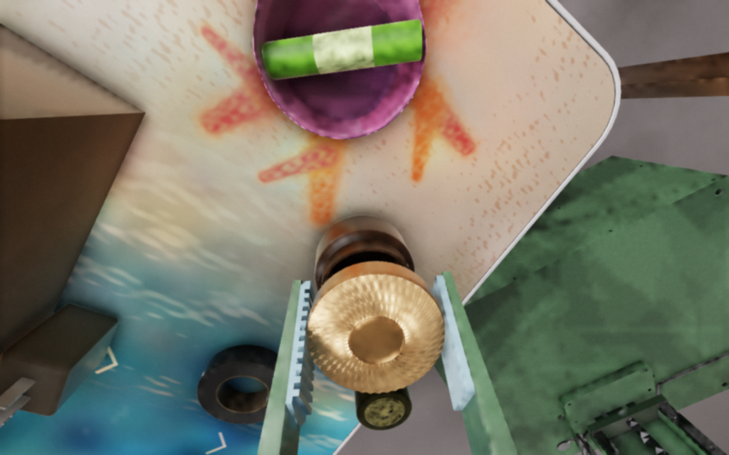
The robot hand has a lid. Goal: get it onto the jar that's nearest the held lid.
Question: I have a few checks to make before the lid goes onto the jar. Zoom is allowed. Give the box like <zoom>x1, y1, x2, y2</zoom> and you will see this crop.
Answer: <zoom>280, 190, 480, 390</zoom>
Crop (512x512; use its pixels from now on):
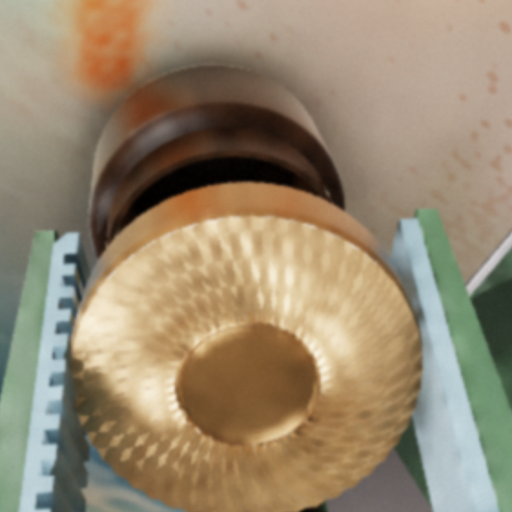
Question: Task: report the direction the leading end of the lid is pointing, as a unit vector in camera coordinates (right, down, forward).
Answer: [-0.02, -0.27, 0.96]
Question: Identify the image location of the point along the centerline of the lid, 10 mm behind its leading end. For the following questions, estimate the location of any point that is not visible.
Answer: [246, 370]
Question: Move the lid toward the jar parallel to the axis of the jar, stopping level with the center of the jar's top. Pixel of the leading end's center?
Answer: [227, 257]
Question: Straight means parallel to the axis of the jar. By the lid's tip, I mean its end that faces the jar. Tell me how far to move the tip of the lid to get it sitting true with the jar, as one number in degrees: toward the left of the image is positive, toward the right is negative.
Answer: 3.4°
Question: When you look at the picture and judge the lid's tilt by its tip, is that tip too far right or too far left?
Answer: The tip is too far right.
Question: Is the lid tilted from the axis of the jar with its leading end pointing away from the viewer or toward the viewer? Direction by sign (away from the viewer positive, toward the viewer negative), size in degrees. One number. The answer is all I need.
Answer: +7.1
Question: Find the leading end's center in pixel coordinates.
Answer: [243, 333]
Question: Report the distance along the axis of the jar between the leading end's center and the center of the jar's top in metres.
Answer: 0.0222 m
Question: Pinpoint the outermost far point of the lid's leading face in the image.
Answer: [268, 466]
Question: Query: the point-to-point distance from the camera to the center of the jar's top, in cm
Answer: 15.0 cm
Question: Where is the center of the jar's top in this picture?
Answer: [226, 257]
